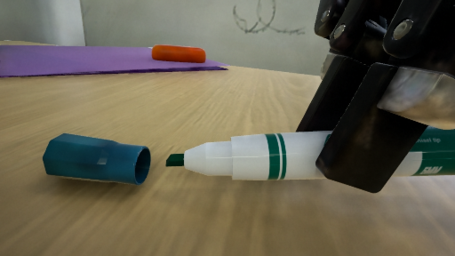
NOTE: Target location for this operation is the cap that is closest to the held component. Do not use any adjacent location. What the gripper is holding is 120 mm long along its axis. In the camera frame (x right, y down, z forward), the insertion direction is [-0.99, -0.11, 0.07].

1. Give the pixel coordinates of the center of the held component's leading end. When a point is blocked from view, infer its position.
(165, 161)
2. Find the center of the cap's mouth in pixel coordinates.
(143, 165)
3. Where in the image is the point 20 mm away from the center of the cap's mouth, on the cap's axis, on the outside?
(195, 172)
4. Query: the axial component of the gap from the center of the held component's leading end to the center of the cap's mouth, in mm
8.4 mm
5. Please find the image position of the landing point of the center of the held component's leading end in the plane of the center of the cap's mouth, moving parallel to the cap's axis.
(143, 158)
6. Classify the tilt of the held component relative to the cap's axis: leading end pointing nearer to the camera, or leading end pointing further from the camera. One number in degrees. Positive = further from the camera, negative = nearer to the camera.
-4
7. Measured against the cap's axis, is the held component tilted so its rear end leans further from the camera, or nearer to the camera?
further
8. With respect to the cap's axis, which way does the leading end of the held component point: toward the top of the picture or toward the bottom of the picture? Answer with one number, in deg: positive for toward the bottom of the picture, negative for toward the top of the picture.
9
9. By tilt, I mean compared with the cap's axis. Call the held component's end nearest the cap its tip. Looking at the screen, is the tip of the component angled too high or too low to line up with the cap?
Too low
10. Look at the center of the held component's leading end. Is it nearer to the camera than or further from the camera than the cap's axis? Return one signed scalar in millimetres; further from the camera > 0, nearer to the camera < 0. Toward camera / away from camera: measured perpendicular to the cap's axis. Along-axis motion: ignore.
-1.1
